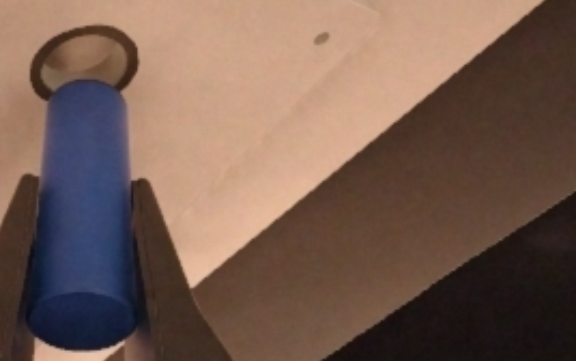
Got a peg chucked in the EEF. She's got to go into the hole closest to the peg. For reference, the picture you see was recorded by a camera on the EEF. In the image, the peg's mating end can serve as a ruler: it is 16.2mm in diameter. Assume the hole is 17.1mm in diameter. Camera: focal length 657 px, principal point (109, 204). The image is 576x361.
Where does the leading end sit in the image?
(87, 111)
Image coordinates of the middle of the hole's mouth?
(84, 69)
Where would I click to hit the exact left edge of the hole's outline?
(42, 81)
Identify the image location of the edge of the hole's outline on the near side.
(76, 37)
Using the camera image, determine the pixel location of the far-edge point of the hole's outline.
(92, 97)
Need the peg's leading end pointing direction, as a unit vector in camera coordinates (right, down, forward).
[-0.01, -0.72, 0.70]
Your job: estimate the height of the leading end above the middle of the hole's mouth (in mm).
6 mm
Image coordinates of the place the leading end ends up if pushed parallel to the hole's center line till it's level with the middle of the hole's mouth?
(81, 89)
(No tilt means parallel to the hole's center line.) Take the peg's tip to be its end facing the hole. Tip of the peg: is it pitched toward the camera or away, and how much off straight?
Away, 13°
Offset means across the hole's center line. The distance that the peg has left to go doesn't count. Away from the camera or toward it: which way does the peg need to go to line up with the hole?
toward
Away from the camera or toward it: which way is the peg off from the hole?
away
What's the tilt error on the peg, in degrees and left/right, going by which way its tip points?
10° right
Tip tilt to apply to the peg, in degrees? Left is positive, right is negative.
+10°
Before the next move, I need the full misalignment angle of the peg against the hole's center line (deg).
17 deg
